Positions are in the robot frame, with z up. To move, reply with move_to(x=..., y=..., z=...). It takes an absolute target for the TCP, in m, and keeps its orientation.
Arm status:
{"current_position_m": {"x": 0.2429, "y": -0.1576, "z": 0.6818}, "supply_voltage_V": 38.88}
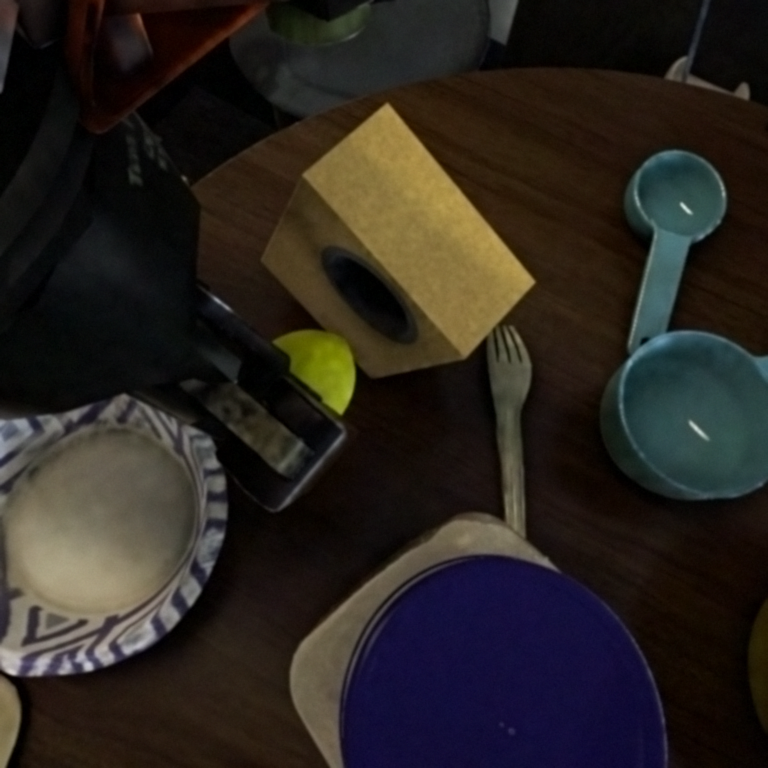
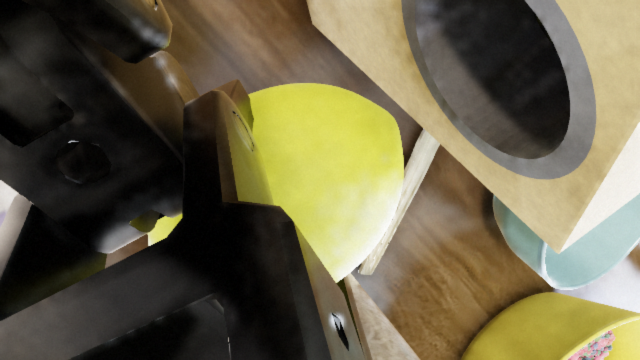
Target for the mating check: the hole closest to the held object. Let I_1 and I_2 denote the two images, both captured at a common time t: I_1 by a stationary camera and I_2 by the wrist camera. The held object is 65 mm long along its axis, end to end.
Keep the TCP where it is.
move_to(x=0.2429, y=-0.1576, z=0.6818)
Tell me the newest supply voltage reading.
38.88 V
